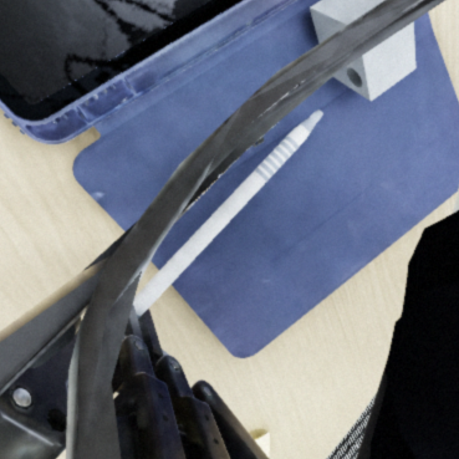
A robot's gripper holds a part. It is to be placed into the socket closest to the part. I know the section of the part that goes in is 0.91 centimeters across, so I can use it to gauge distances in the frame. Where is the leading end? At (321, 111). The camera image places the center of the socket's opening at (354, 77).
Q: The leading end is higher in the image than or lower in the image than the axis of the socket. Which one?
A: lower
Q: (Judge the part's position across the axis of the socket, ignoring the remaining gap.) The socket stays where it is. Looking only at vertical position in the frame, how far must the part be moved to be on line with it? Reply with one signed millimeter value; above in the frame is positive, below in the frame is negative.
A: +4.6 mm
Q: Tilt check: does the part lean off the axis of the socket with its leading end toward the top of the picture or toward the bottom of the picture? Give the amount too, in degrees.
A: up, 11°
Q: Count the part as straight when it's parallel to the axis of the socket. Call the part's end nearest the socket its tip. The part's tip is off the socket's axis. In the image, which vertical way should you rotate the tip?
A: Down
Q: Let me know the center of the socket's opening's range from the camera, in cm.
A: 22.1 cm
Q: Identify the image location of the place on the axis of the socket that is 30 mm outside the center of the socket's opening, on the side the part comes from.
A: (314, 106)
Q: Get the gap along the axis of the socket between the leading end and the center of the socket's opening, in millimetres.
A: 29.3 mm
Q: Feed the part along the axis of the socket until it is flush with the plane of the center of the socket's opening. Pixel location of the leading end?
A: (361, 82)
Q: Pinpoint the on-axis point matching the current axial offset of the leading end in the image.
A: (315, 105)
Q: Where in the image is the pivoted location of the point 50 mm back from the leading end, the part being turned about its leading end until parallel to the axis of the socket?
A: (249, 162)
